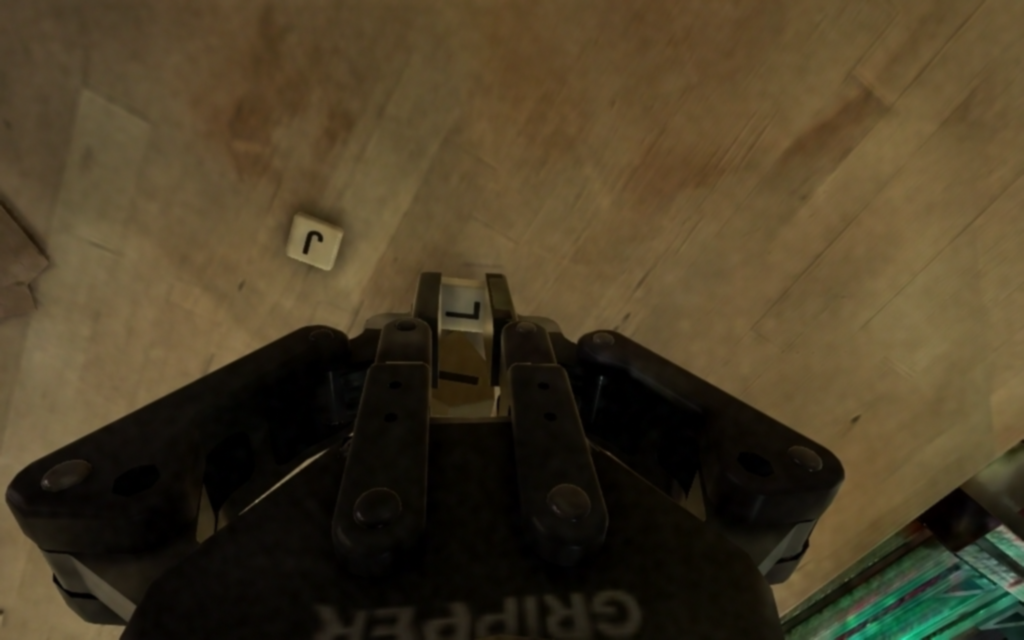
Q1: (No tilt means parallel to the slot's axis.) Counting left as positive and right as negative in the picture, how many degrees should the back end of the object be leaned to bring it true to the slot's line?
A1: -8°
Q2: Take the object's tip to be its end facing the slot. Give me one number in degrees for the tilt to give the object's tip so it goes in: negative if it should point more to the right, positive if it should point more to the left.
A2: +8°
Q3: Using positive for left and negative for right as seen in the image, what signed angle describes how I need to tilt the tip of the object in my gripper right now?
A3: 8°
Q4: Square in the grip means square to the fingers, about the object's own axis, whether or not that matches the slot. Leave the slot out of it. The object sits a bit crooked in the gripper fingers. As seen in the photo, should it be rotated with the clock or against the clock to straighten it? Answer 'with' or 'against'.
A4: against
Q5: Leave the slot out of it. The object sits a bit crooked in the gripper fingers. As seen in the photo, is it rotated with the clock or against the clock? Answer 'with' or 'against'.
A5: with
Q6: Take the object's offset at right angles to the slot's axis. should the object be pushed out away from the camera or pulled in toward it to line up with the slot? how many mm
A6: pushed out away from the camera, 4.8 mm
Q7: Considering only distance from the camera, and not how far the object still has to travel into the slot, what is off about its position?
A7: It is too close to the camera
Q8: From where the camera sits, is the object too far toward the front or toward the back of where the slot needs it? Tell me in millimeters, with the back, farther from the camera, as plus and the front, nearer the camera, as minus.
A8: -4.8 mm
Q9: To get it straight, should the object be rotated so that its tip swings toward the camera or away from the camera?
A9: Toward the camera
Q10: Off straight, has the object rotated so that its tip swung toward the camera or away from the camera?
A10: Away from the camera
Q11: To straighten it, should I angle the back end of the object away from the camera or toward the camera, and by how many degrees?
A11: Away from the camera, 11 degrees
